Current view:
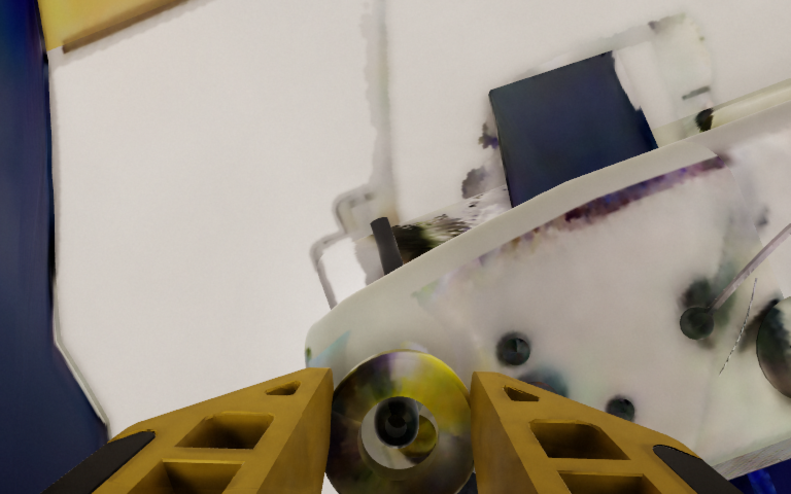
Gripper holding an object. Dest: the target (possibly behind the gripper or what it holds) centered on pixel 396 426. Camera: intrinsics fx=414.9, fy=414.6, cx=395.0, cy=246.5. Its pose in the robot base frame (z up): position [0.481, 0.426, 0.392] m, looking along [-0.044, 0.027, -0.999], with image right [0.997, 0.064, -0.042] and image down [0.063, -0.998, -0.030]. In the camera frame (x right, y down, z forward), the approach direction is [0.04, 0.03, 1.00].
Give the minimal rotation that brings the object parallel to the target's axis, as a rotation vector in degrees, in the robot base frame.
[0, -1, 0]
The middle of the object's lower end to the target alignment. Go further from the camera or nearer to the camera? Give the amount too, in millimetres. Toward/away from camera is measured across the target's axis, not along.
further, 2 mm
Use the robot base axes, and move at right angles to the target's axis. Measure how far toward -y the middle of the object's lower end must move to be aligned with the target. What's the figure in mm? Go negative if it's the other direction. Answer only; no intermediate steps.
2
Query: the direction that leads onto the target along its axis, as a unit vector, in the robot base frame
[0.00, 0.00, -1.00]
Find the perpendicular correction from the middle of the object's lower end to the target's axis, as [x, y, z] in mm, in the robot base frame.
[-0.4, -1.6, 0.0]
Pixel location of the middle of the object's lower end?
[397, 427]
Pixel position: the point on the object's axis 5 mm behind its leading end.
[397, 437]
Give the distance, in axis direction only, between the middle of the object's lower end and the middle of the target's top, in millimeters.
5 mm
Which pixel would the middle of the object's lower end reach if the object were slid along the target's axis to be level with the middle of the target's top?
[398, 419]
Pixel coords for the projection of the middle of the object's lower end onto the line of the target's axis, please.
[395, 434]
